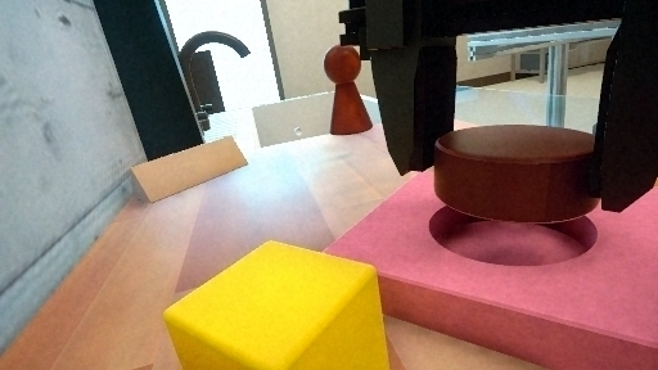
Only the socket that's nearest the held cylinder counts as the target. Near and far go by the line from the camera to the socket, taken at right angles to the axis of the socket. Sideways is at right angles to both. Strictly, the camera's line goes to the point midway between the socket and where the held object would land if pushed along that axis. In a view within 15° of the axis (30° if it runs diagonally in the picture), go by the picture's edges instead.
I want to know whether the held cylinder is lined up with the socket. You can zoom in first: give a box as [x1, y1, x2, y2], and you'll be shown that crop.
[298, 0, 658, 360]
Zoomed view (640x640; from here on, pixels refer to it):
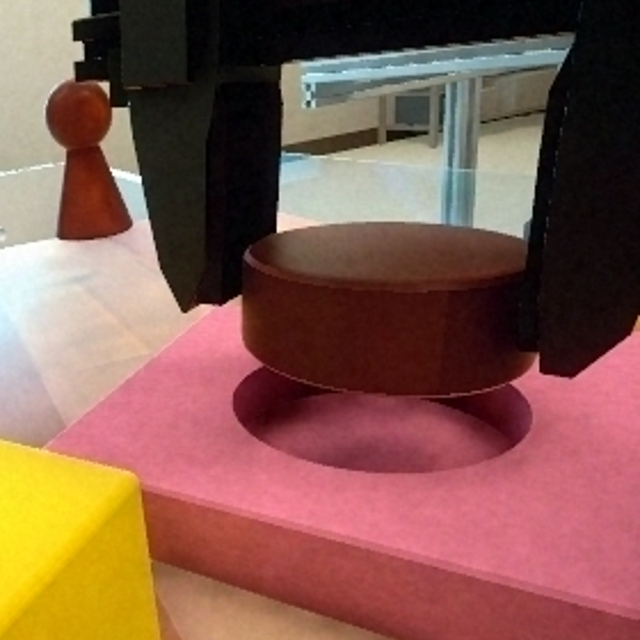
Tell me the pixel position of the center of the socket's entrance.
[369, 398]
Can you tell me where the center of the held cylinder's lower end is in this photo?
[375, 346]
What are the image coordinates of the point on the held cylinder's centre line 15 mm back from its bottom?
[383, 256]
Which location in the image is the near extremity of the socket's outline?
[368, 472]
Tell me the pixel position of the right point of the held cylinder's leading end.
[531, 356]
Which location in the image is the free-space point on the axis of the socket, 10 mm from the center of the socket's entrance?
[369, 343]
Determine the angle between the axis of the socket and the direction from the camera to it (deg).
63 deg
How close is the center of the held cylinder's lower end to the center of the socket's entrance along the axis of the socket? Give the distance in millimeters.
8.8 mm
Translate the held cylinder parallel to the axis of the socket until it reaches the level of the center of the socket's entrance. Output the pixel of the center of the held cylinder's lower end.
[375, 394]
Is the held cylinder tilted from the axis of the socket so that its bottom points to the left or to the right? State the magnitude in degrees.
Left, 4 deg
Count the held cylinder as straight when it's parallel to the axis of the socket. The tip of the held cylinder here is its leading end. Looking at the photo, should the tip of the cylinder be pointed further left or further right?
It should be pointed further right.
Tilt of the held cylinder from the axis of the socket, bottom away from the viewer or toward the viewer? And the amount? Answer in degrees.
Toward, 2 deg
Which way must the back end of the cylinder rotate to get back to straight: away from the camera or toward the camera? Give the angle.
Toward the camera, 2°
